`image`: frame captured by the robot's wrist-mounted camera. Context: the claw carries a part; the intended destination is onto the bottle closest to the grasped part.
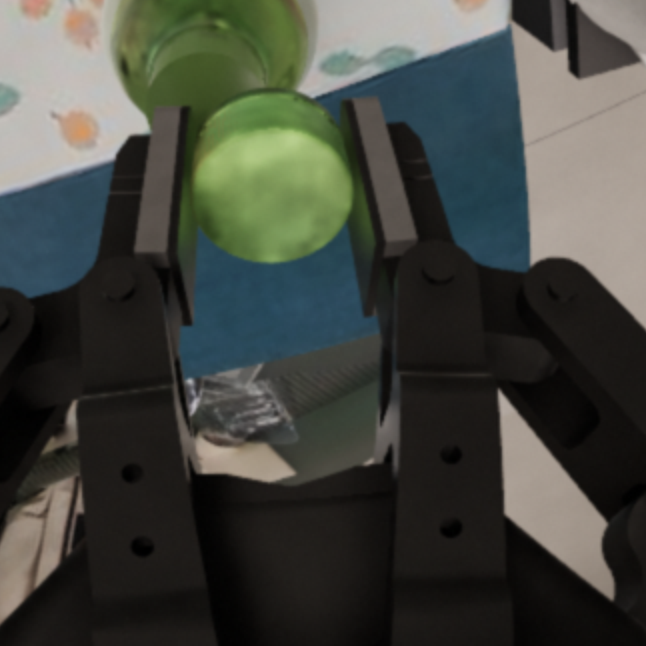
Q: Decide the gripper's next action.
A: Swing the part's tail end 2° to the right, pivoting on its leading end. Shift the part 12 mm to the left and 7 mm toward the viewer. Then guide it straight on.
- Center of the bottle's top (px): [205, 110]
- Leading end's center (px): [269, 155]
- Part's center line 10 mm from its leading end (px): [271, 181]
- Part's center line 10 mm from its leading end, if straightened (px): [273, 181]
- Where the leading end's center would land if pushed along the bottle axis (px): [267, 138]
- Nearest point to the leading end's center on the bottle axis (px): [205, 126]
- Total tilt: 2°
